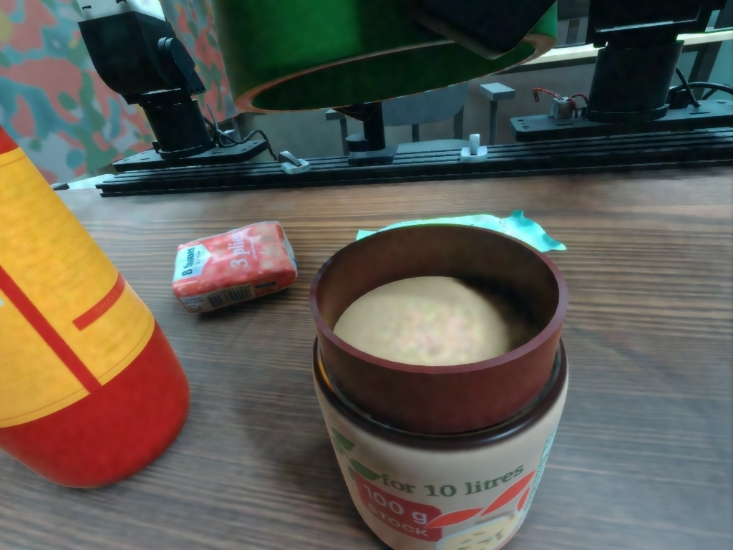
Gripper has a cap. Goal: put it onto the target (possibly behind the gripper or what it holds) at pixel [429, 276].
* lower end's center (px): [386, 84]
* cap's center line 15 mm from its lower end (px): [377, 5]
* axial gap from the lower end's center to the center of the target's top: 40 mm
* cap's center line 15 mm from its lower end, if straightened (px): [380, 1]

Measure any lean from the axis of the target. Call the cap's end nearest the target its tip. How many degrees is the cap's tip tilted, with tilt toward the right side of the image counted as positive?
3.2°

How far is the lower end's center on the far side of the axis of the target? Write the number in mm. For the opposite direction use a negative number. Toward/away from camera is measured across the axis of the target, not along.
19

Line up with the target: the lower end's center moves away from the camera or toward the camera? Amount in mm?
toward, 19 mm

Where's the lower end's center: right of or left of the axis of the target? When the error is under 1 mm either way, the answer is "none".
left

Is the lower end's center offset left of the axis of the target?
yes

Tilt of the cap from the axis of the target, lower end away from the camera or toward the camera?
toward
